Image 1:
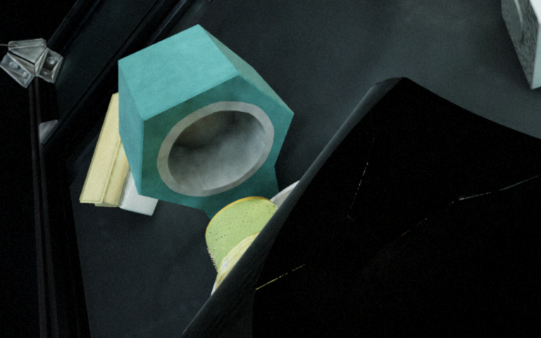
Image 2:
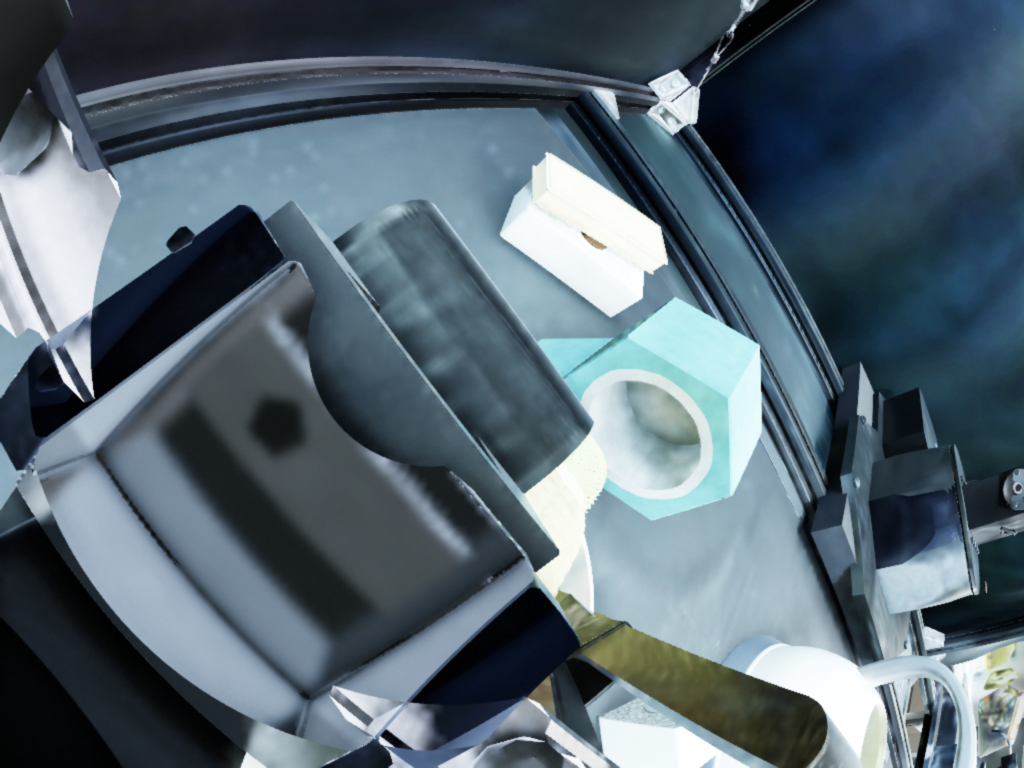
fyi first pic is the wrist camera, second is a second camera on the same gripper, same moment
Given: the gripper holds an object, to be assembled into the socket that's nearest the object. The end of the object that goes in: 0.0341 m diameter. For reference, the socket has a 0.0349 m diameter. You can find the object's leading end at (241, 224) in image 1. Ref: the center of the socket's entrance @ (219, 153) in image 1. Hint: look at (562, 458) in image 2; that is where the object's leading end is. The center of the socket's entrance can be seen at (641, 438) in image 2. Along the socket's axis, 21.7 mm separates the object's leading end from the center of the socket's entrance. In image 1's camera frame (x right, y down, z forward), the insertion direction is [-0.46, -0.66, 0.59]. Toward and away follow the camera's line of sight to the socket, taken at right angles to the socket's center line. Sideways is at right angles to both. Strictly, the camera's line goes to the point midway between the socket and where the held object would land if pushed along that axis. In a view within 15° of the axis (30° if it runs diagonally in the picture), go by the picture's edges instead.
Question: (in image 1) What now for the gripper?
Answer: Swing the object's back end 4.8° away from the viewer, pivoting on its leading end. Move the object 5 mm to the right and 11 mm toward the viewer. Then guide it straight in.
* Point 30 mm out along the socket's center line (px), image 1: (258, 219)
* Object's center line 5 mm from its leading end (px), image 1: (247, 235)
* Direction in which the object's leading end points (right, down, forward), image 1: [-0.44, -0.61, 0.66]
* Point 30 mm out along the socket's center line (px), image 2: (586, 502)
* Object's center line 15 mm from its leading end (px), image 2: (531, 493)
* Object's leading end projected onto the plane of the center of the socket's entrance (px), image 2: (604, 418)
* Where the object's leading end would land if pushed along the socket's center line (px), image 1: (217, 178)
